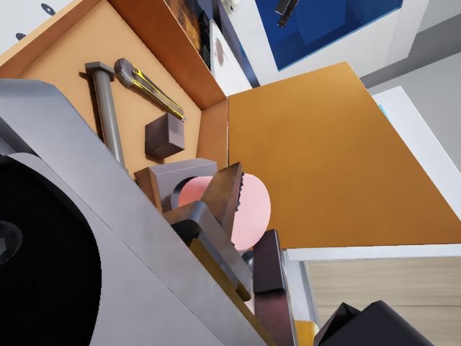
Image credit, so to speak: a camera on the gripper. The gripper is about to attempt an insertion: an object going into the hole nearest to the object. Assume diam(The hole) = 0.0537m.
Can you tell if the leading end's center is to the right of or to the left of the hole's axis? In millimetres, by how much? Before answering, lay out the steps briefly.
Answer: Leading end at (201, 200), hole at (193, 198)
Gap along the axis ≈ 27.1 mm
Pushed straight in, it lands at (193, 193)
Its miss has a component of 0.0 px left
Scale that way ≈ 0.8 px/mm
Offset = 0.0 / 0.8 = 0.0 mm
So: 0.0 mm
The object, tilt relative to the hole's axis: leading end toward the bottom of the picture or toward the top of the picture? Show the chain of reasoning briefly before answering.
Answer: Leading end at (201, 200)
50 mm back along its center line: (228, 207)
If it were straight, that would be at (225, 219)
The difference has a component of 10.0 px toward the top of the picture
At about 1.09 px/mm, that's 10.0 / 1.09 = 9.2 mm
Its rear end leans asin(9.2 / 50) = 11° that way, so its leading end points toward the bottom of the picture
So: down
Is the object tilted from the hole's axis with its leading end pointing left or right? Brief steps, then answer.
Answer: Leading end at (201, 200)
50 mm back along its center line: (228, 207)
If it were straight, that would be at (225, 219)
The difference has a component of 4.0 px right
At about 1.05 px/mm, that's 4.0 / 1.05 = 3.8 mm
Its rear end leans asin(3.8 / 50) = 4° that way, so its leading end points left
So: left
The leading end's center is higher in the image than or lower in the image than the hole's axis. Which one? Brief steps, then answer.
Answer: Leading end at (201, 200), hole at (193, 198)
Gap along the axis ≈ 27.1 mm
Pushed straight in, it lands at (193, 193)
Its miss has a component of 4.7 px toward the top of the picture
Scale that way ≈ 0.78 px/mm
Offset = 4.7 / 0.78 = 6.0 mm
So: higher
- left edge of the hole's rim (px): (170, 202)
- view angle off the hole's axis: 28 degrees
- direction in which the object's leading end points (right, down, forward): [-0.59, 0.01, 0.81]
